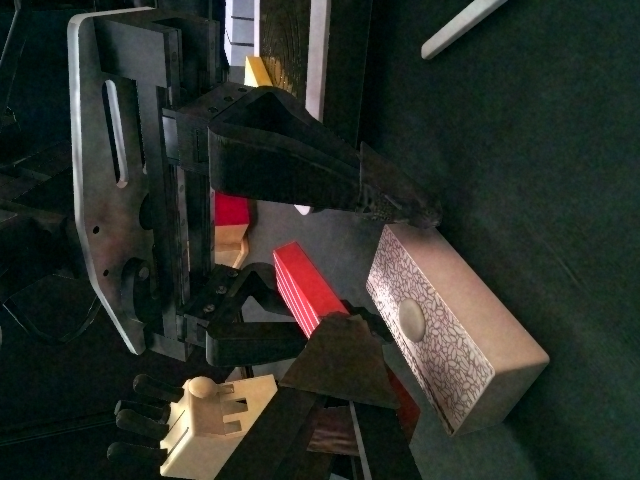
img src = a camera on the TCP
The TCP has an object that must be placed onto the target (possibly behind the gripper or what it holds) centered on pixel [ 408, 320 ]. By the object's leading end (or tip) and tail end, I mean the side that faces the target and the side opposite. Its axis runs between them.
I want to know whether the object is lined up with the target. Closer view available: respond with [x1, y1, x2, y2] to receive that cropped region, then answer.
[140, 90, 530, 480]
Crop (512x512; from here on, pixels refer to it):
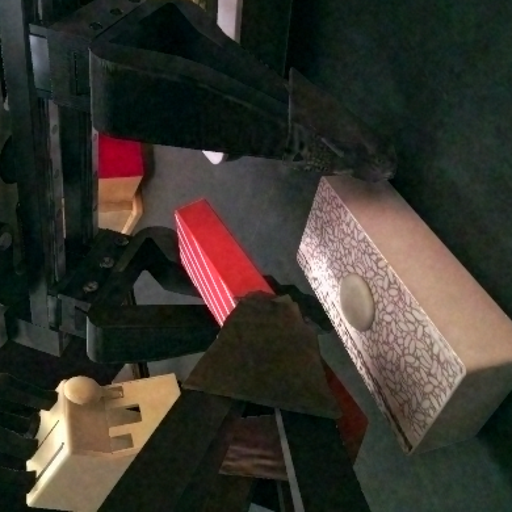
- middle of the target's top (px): (352, 302)
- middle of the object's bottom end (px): (270, 315)
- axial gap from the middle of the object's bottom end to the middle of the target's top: 23.0 mm
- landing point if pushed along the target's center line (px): (345, 302)
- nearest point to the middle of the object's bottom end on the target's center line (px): (275, 315)
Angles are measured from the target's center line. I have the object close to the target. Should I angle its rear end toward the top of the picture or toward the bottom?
Top
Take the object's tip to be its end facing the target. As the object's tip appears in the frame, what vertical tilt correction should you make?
Tip tilted down
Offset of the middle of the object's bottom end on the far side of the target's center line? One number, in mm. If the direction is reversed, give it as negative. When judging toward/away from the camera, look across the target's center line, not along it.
3.4
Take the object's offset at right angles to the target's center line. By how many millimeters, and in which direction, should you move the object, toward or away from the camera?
3.4 mm toward the camera
